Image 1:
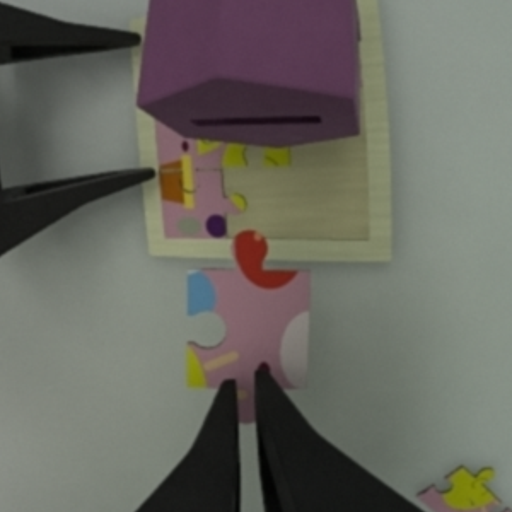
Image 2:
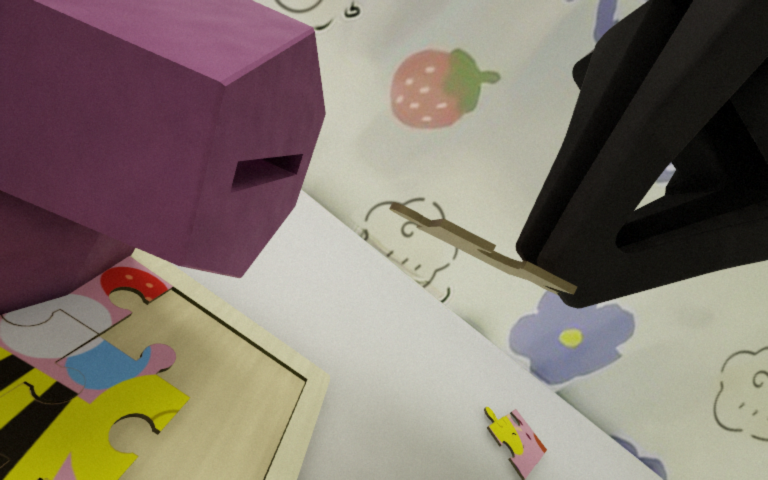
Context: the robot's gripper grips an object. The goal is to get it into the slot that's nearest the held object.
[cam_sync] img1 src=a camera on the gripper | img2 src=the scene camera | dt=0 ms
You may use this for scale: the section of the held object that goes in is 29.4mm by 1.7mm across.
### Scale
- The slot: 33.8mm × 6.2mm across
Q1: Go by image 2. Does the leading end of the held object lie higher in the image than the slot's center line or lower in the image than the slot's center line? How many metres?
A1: Higher, 0.0031 m

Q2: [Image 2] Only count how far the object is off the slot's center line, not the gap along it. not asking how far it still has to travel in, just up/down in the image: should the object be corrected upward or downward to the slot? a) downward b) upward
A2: a

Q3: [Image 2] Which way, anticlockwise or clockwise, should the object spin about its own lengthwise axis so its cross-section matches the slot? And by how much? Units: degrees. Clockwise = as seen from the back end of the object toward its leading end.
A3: Anticlockwise, 18°

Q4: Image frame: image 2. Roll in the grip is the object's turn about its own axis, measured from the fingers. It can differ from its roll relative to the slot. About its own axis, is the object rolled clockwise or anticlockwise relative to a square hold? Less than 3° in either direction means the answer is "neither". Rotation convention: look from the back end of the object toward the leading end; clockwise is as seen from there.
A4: neither

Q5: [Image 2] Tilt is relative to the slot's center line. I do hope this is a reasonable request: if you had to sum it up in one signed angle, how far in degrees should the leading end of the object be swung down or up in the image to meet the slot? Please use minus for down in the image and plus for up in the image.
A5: -3°

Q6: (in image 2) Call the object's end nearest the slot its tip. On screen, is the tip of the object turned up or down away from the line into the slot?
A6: up

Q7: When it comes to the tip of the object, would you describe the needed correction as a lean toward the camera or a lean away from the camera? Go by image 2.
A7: Away

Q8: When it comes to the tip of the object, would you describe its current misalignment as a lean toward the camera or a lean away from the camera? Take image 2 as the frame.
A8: Toward
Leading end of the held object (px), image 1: (249,229)
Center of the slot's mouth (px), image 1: (254,121)
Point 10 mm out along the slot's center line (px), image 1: (252,159)
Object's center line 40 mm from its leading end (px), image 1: (248,391)
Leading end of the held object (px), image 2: (390,205)
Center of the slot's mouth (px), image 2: (274,169)
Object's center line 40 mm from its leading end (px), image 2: (538,280)
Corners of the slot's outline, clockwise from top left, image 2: (238,161), (303,153), (296,174), (229,193)
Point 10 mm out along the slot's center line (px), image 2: (314,187)
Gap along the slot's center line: 0.0278 m
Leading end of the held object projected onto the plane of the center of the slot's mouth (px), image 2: (279,156)
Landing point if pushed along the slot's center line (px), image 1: (255,117)
